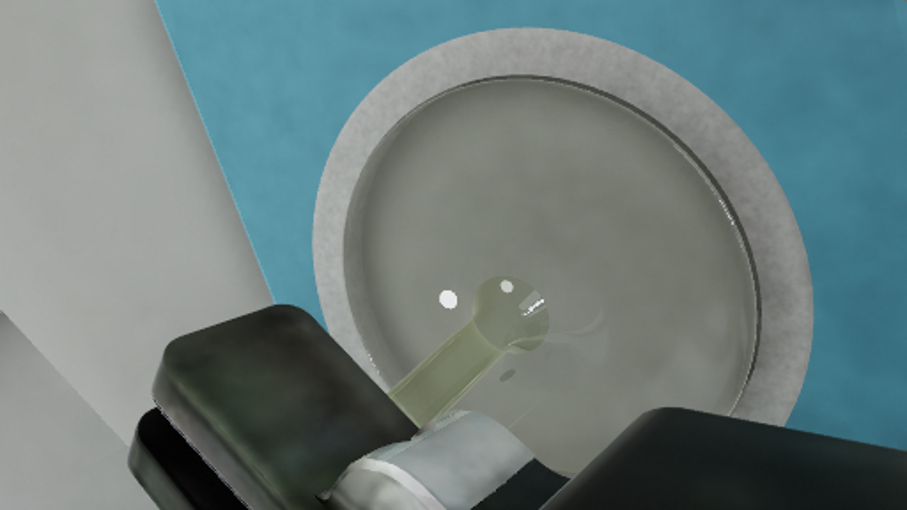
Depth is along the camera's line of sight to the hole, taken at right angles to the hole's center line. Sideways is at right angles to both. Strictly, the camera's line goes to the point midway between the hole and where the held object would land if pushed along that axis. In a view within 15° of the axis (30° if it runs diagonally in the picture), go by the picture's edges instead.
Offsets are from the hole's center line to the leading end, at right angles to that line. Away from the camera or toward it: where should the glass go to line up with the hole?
Away from it
